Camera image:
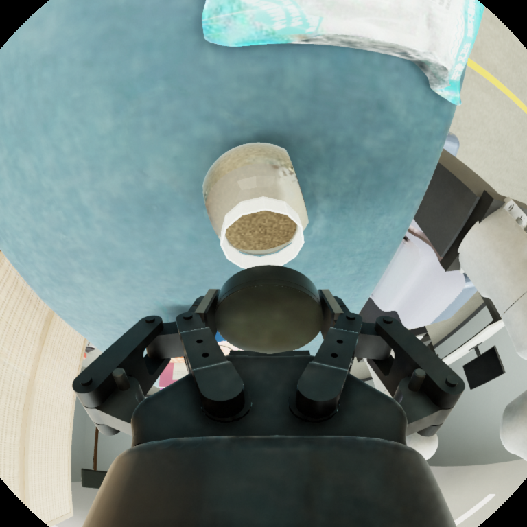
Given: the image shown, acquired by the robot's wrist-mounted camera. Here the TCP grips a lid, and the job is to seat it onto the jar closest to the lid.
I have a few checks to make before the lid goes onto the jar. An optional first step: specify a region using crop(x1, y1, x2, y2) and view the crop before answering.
crop(160, 170, 380, 390)
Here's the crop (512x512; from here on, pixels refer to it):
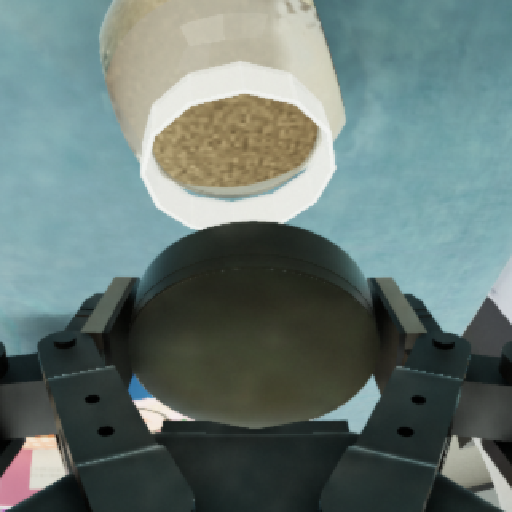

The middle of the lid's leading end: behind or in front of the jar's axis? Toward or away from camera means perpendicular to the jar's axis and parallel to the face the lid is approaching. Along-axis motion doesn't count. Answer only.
behind

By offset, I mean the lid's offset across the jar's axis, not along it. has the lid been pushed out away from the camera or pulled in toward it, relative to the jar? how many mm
pushed out away from the camera, 17.9 mm

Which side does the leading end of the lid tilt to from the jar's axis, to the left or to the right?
right

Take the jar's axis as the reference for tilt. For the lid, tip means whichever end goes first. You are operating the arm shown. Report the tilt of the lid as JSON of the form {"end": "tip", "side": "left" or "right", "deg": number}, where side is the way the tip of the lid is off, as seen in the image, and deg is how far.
{"end": "tip", "side": "right", "deg": 5}

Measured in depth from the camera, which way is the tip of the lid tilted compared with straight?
Away from the camera

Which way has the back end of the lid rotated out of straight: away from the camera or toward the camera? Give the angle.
Toward the camera, 13°
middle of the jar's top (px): [239, 170]
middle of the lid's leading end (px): [253, 315]
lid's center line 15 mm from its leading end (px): [253, 357]
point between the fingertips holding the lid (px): [253, 311]
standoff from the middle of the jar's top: 38.7 mm
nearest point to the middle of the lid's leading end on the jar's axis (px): [253, 278]
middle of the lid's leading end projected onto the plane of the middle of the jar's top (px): [241, 211]
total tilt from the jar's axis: 14°
